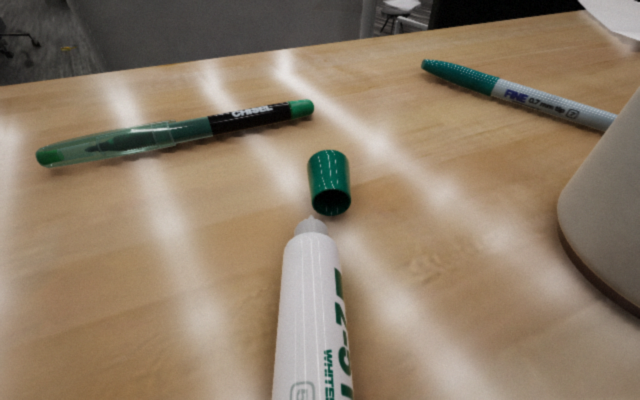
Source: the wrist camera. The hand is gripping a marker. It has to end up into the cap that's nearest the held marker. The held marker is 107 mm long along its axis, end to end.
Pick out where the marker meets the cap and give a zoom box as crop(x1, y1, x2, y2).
crop(190, 130, 410, 350)
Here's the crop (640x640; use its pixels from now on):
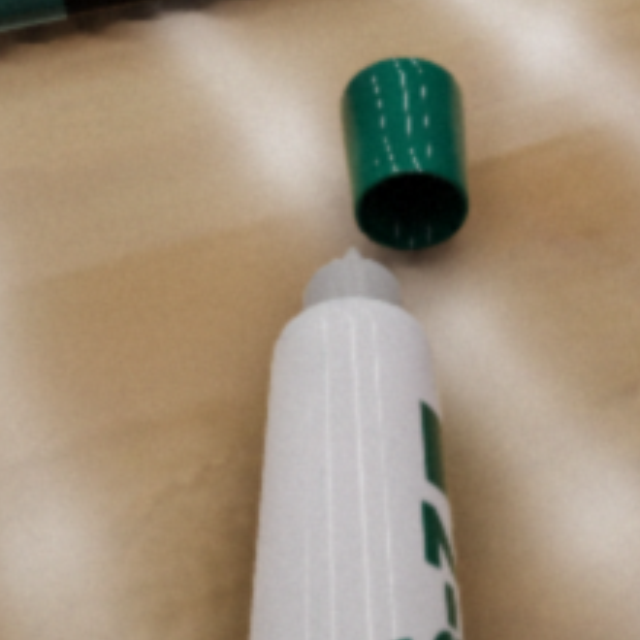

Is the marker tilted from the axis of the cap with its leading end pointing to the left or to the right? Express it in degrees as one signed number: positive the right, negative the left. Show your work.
Leading end at (352, 251)
30 mm back along its center line: (355, 464)
If it were straight, that would be at (359, 476)
The difference has a component of 2.9 px to the left
At about 10.19 px/mm, that's 2.9 / 10.19 = 0.3 mm
Its back end leans asin(0.3 / 30) = 1° that way, so its leading end points to the right
Answer: 1

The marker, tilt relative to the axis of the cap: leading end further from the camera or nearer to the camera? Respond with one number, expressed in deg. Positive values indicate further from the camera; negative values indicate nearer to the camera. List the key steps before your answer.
Leading end at (352, 251)
30 mm back along its center line: (355, 464)
If it were straight, that would be at (359, 476)
The difference has a component of 11.0 px nearer to the camera
At about 5.07 px/mm, that's 11.0 / 5.07 = 2.2 mm
Its back end leans asin(2.2 / 30) = 4° that way, so its leading end points further from the camera
Answer: 4

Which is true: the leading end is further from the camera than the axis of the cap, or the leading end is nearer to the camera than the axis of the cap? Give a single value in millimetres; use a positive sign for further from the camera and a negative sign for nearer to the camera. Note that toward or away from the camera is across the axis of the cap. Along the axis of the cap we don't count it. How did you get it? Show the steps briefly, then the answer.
Leading end at (352, 251), cap at (411, 212)
Gap along the axis ≈ 6.7 mm
Pushed straight in, it lands at (351, 212)
Its miss has a component of 3.7 px nearer to the camera
Scale that way ≈ 5.45 px/mm
Offset = 3.7 / 5.45 = 0.7 mm
Answer: -0.7

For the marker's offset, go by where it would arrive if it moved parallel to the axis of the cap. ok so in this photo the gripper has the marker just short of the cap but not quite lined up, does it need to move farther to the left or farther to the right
farther to the right

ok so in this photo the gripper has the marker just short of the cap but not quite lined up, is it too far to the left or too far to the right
too far to the left

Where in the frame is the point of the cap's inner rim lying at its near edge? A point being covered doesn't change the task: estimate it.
(410, 173)

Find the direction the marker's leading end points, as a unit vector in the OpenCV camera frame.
[-0.03, -0.65, 0.76]

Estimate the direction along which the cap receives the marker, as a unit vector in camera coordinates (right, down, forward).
[-0.04, -0.70, 0.71]
